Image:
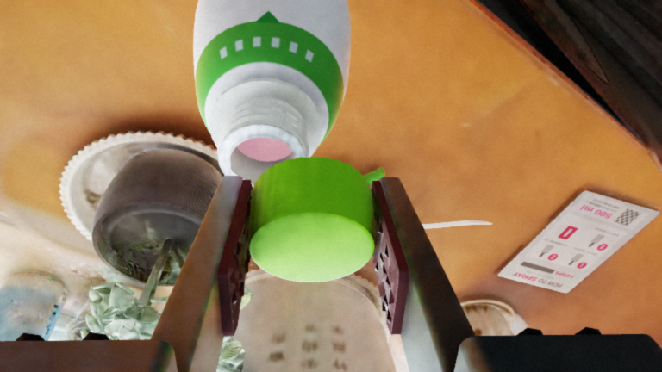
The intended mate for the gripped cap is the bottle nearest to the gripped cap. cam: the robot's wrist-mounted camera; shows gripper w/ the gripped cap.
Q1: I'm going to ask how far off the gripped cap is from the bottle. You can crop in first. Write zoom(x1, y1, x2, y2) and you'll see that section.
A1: zoom(180, 0, 530, 350)
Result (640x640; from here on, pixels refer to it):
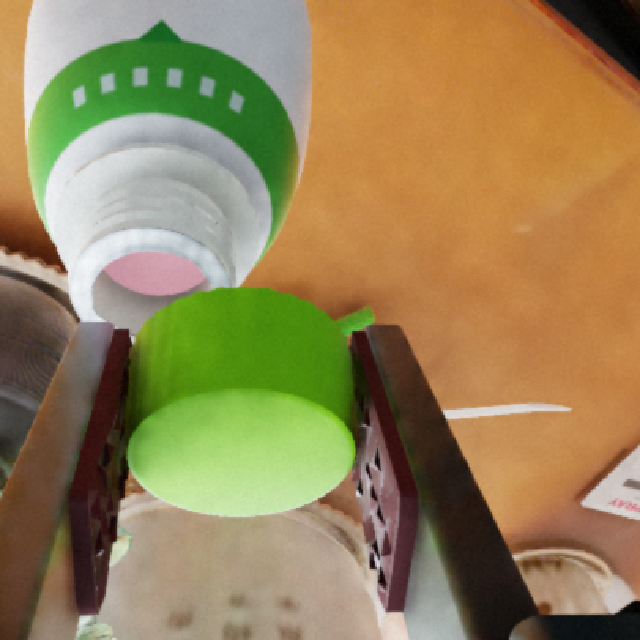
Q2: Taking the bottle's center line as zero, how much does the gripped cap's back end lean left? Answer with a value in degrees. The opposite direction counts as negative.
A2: -0.5
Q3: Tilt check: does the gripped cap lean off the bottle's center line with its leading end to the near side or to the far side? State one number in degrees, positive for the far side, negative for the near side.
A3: -6.5
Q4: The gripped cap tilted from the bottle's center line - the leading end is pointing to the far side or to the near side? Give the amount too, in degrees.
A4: 6.5° to the near side
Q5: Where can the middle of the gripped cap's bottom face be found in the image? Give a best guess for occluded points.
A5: (240, 364)
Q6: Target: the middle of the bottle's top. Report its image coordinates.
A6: (151, 294)
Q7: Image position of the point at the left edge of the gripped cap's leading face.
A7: (128, 360)
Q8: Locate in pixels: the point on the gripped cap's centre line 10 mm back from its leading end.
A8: (241, 421)
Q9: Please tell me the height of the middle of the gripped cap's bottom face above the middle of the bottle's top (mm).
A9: 15.7
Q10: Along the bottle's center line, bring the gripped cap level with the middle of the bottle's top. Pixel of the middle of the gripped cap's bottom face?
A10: (239, 295)
